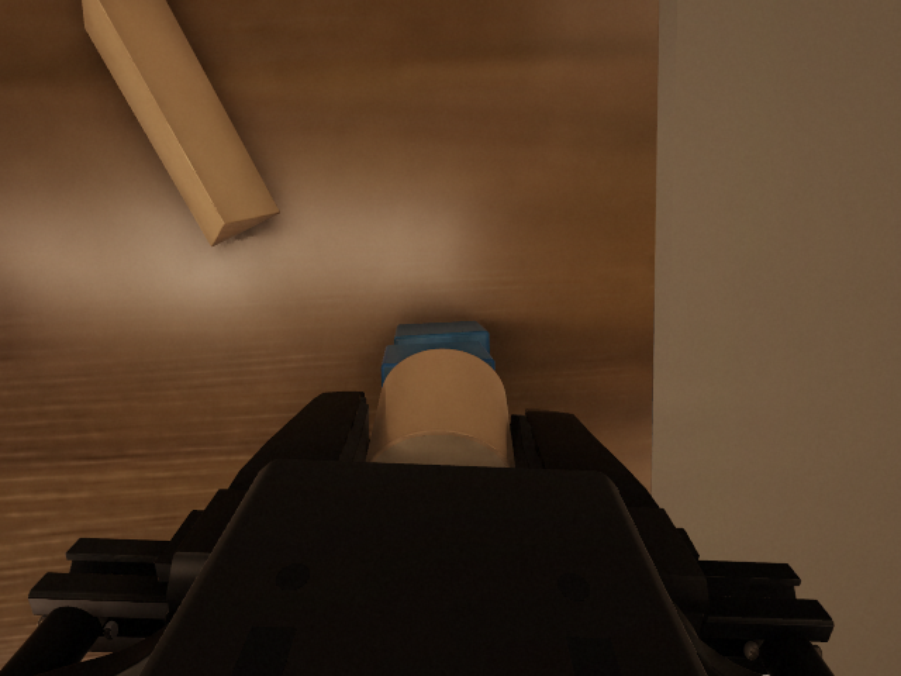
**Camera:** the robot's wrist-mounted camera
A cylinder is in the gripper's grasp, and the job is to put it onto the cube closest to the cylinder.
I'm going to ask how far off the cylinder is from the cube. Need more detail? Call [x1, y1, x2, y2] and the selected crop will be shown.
[310, 240, 580, 510]
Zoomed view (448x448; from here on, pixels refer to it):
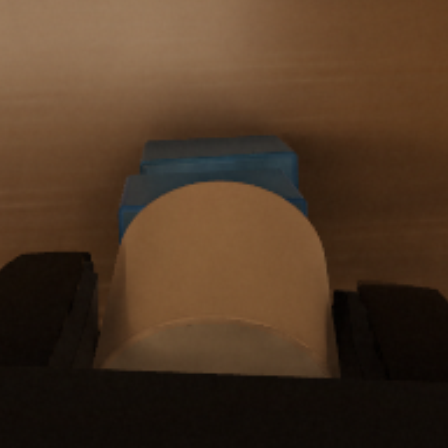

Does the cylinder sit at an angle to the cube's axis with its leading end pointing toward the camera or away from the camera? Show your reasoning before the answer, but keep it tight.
Leading end at (221, 269)
20 mm back along its center line: (218, 366)
If it were straight, that would be at (232, 316)
The difference has a component of 49.4 px away from the camera
At about 7.97 px/mm, that's 49.4 / 7.97 = 6.2 mm
Its rear end leans asin(6.2 / 20) = 18° that way, so its leading end points toward the camera
So: toward

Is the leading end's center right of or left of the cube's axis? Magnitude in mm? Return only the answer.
right, 1.6 mm

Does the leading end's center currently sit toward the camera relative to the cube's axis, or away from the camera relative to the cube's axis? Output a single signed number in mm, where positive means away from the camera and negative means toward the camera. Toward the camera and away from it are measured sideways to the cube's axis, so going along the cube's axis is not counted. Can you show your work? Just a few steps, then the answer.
Leading end at (221, 269), cube at (215, 292)
Gap along the axis ≈ 8.6 mm
Pushed straight on, it lands at (217, 253)
Its miss has a component of 36.9 px toward the camera
Scale that way ≈ 6.36 px/mm
Offset = 36.9 / 6.36 = 5.8 mm
So: -5.8

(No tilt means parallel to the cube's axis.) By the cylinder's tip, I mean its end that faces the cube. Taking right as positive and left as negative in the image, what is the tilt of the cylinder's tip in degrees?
9°
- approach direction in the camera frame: [-0.08, -0.15, 0.98]
